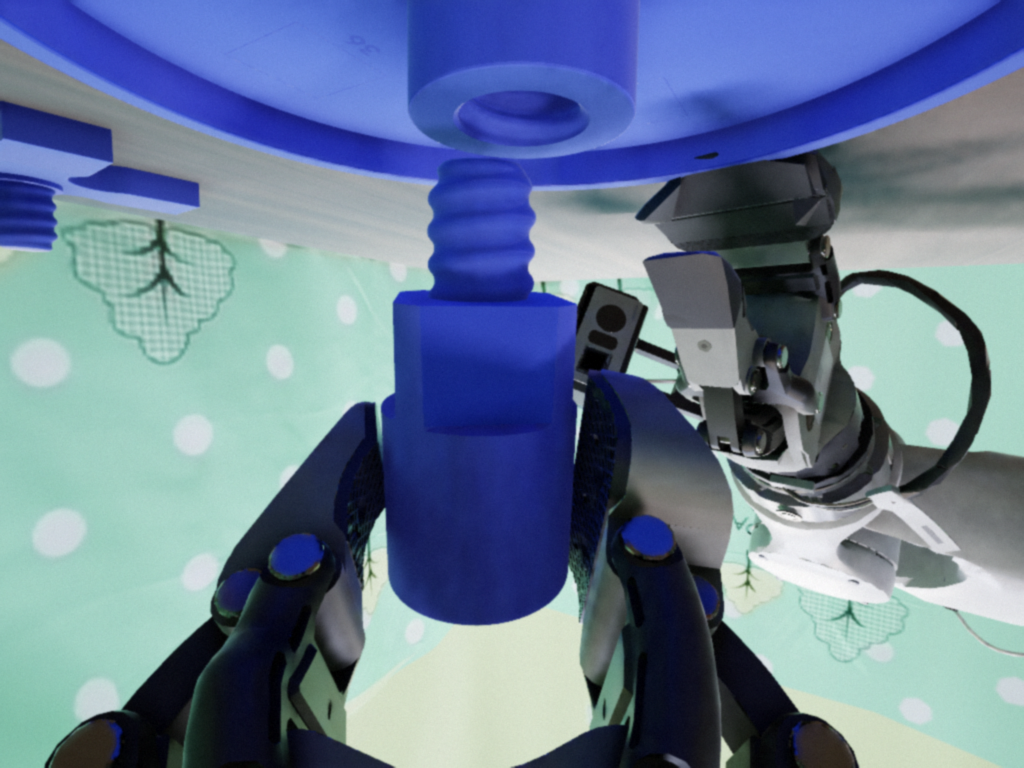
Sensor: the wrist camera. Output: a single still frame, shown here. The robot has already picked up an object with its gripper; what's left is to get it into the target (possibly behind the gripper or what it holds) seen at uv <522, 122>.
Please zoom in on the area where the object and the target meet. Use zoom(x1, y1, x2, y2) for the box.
zoom(240, 30, 800, 590)
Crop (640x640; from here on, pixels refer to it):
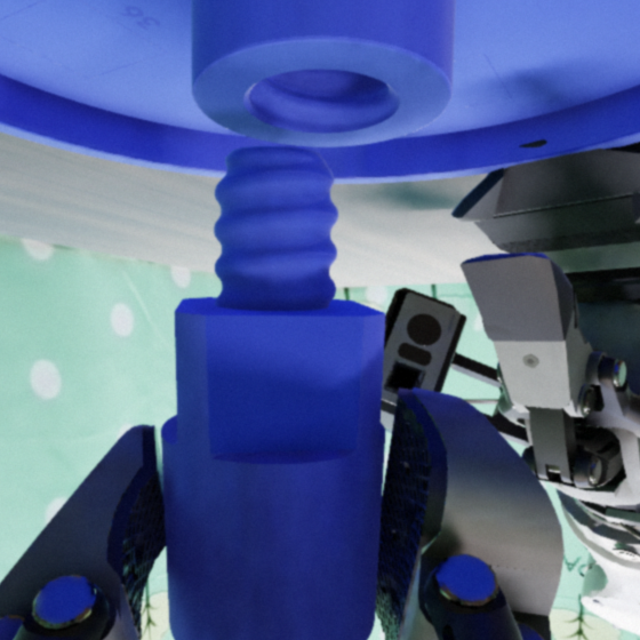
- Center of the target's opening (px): (322, 106)
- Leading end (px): (276, 154)
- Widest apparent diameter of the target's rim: 151 px
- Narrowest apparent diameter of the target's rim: 62 px
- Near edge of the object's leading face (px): (274, 145)
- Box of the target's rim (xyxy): [247, 71, 398, 132]
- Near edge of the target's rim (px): (326, 70)
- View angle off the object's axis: 82°
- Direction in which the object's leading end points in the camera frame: [0.02, -0.97, -0.25]
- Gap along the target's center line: 7.7 mm
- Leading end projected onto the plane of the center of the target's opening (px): (276, 107)
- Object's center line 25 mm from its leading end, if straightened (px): (274, 299)
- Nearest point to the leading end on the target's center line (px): (321, 152)

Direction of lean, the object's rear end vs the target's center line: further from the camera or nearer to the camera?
Further

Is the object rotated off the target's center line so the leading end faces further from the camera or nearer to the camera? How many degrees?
9° nearer

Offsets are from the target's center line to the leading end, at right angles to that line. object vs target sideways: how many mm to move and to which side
7.9 mm, right

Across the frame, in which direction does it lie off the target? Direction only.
left

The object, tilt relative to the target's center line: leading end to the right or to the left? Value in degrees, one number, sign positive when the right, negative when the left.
0
